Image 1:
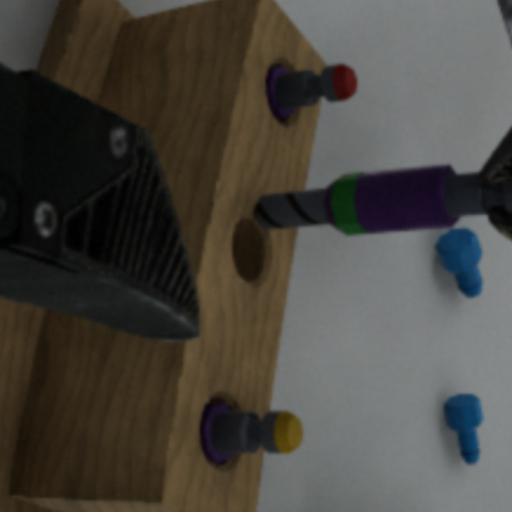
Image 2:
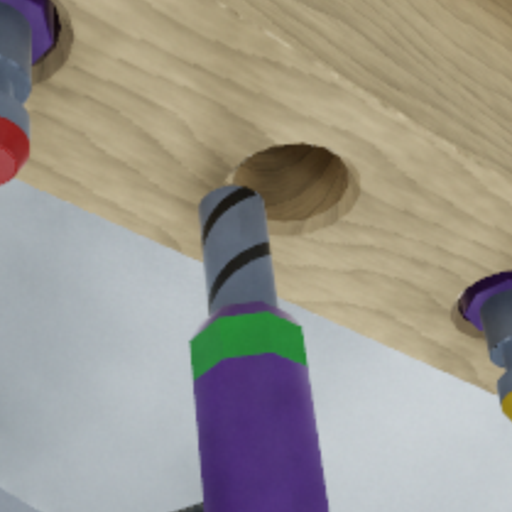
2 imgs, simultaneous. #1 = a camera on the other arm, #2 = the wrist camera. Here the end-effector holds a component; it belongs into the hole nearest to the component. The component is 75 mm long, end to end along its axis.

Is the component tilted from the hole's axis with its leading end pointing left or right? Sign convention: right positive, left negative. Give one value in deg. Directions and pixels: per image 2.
-1
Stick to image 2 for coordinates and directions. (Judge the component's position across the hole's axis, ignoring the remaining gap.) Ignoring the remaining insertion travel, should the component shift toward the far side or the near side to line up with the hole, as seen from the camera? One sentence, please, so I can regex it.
It should shift toward the far side.
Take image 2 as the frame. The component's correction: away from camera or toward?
Away from the camera.
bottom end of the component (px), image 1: [255, 213]
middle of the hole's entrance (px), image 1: [252, 249]
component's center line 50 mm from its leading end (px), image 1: [435, 197]
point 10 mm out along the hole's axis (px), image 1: [285, 246]
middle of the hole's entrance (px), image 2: [292, 191]
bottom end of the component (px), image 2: [229, 191]
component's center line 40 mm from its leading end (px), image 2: [259, 443]
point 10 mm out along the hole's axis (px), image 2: [299, 247]
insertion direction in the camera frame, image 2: [-0.14, -0.81, 0.57]
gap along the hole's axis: 1.5 mm
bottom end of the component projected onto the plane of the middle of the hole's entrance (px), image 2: [228, 183]
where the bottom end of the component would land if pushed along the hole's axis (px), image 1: [250, 213]
